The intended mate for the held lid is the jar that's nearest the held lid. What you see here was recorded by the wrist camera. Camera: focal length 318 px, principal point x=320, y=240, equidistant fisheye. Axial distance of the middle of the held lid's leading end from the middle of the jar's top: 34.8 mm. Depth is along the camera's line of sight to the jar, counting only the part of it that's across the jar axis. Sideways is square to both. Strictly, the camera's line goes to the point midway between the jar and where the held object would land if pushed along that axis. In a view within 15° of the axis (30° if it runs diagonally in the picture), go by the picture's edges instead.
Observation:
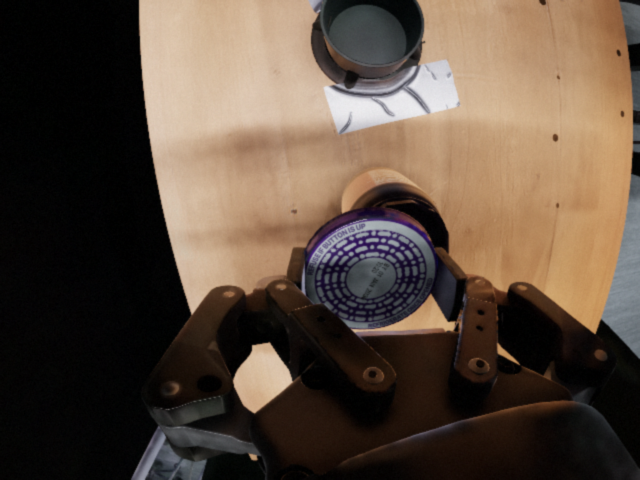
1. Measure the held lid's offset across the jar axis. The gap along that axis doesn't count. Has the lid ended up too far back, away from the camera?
No

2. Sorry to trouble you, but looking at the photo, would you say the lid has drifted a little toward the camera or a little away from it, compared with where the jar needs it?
toward
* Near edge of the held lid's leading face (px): x=344, y=211
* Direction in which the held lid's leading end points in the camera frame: [-0.01, -0.48, 0.88]
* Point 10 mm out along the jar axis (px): x=406, y=256

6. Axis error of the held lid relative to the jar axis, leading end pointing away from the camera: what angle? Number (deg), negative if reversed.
-9

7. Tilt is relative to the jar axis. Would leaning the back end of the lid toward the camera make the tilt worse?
No

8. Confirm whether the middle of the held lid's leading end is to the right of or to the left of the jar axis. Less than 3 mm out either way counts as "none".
Left

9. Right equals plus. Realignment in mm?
21.1 mm
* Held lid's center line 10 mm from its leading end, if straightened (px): x=371, y=278
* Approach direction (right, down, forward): [0.05, -0.34, 0.94]
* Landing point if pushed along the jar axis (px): x=363, y=244
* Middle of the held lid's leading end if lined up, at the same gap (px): x=416, y=276
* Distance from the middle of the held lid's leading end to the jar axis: 24.8 mm
